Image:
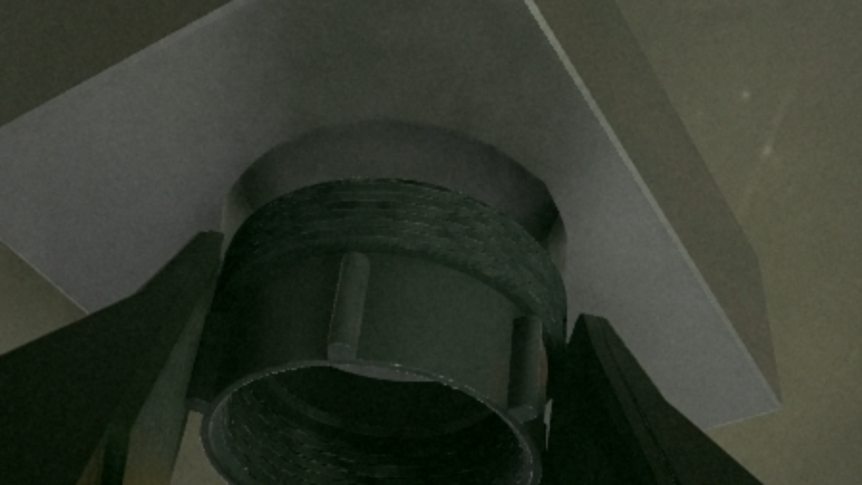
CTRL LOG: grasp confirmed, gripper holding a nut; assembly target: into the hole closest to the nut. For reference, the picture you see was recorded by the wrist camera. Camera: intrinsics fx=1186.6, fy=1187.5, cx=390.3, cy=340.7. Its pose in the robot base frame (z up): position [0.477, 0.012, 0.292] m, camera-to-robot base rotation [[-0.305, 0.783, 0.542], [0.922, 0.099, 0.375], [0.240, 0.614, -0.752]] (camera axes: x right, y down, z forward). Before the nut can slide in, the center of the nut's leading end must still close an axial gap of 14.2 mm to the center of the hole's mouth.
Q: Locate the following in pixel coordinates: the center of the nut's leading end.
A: (392, 294)

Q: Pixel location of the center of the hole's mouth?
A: (393, 255)

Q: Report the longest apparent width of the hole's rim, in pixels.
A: 348

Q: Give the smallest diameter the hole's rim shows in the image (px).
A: 244

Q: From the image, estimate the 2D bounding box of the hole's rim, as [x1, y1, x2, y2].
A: [220, 116, 568, 366]

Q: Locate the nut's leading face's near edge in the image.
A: (405, 174)

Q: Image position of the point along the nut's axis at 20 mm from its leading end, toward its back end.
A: (378, 394)

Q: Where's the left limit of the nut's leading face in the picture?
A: (224, 272)

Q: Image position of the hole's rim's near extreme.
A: (407, 117)

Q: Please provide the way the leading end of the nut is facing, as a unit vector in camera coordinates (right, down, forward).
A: [0.12, -0.80, 0.59]

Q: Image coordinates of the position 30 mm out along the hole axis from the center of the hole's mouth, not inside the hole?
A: (378, 390)

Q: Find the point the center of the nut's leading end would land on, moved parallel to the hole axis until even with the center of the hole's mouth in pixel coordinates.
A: (399, 234)

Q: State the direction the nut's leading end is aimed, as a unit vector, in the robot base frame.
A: [-0.34, 0.25, -0.91]

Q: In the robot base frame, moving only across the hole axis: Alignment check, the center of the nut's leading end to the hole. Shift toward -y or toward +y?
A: +y

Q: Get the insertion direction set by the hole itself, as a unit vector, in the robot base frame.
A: [-0.27, 0.24, -0.93]

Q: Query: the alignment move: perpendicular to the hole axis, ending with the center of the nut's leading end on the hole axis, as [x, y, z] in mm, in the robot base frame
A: [5.2, 0.9, -1.3]

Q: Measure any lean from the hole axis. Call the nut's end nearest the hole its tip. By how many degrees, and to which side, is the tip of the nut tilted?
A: 2° to the right

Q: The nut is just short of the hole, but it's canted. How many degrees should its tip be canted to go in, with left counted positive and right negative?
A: +2°

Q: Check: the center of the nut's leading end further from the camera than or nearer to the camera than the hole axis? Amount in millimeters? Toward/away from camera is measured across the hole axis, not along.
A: 5 mm nearer

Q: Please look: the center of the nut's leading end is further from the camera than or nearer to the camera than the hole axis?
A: nearer

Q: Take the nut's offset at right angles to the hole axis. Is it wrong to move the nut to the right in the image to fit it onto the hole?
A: Yes

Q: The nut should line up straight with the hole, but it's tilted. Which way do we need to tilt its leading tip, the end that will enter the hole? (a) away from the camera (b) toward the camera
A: a

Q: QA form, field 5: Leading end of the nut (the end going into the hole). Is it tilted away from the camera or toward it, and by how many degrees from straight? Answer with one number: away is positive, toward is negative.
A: -3°
